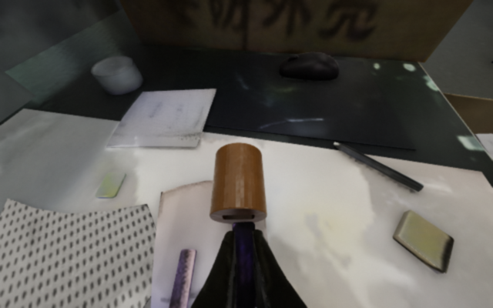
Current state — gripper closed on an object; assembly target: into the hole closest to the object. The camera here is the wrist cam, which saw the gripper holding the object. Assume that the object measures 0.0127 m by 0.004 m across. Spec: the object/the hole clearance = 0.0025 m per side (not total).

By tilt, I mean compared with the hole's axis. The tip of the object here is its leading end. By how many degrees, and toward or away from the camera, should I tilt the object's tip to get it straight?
15.7 degrees, away from the camera.

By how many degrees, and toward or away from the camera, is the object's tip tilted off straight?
15.7 degrees, toward the camera.

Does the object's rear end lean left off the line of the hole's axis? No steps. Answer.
No

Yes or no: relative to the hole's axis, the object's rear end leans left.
No

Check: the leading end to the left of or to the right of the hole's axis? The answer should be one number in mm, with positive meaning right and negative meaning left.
2.7

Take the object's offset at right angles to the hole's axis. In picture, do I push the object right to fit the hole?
No

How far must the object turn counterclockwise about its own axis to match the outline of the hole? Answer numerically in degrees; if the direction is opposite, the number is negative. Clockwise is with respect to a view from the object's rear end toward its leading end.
7.2

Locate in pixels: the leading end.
(243,221)

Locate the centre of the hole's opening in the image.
(238,217)

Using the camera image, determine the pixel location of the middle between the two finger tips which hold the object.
(243,238)

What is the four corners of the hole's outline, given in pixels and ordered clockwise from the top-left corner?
(221,215), (254,214), (254,219), (223,219)

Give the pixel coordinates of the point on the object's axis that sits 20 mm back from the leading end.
(244,262)

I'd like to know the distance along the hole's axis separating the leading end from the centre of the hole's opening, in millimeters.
1.6

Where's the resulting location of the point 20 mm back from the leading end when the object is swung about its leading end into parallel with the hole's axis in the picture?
(243,264)

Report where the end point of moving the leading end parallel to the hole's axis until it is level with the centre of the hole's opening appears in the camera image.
(243,219)

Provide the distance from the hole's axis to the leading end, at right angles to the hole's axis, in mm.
4.6
